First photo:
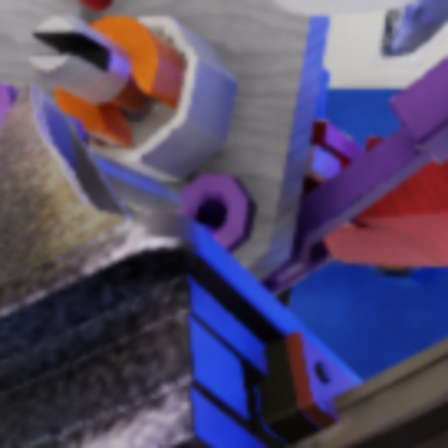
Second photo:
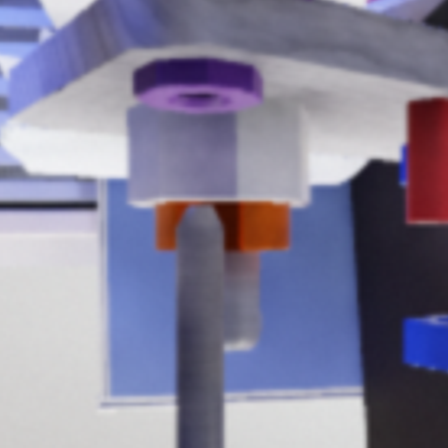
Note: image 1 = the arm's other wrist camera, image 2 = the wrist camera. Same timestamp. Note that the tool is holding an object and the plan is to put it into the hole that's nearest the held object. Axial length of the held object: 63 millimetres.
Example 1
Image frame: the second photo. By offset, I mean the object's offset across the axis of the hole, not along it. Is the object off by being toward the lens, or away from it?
Toward the lens, 2.1 mm.
